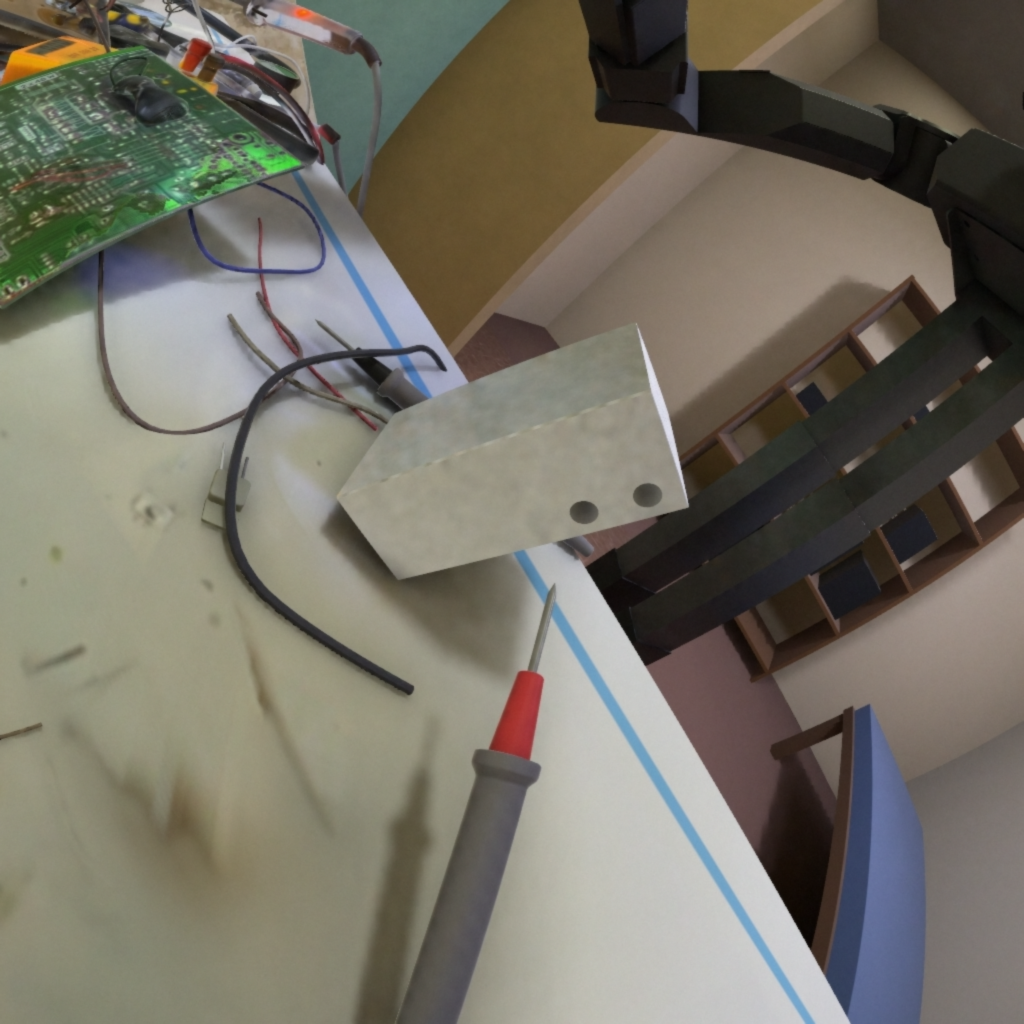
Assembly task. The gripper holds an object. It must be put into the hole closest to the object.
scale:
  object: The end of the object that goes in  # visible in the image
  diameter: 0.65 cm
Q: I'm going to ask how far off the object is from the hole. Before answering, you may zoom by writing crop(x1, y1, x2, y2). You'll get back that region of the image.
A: crop(390, 500, 630, 740)
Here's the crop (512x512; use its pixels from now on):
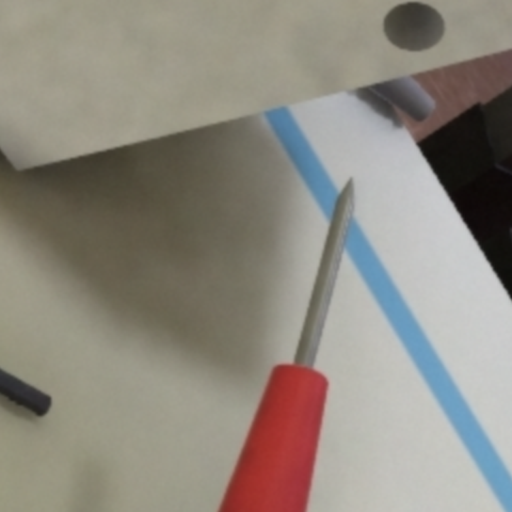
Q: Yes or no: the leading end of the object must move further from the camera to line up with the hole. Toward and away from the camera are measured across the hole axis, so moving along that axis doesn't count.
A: No
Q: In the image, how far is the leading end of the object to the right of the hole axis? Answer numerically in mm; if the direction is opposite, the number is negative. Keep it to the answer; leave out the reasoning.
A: -5
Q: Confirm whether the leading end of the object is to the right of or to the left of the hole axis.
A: Left
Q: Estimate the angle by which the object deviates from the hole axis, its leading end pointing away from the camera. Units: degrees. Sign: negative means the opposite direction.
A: -18
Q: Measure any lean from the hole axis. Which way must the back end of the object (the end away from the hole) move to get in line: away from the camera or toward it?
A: Toward it
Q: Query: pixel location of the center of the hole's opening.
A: (414, 27)
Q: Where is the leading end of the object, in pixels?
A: (352, 175)
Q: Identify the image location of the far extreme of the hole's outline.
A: (411, 51)
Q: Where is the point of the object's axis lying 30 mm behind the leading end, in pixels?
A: (279, 450)
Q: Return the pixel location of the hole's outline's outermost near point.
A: (416, 2)
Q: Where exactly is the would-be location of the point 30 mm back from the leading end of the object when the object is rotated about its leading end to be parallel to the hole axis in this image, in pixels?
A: (320, 420)
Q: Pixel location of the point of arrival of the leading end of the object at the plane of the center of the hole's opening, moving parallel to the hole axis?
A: (369, 30)
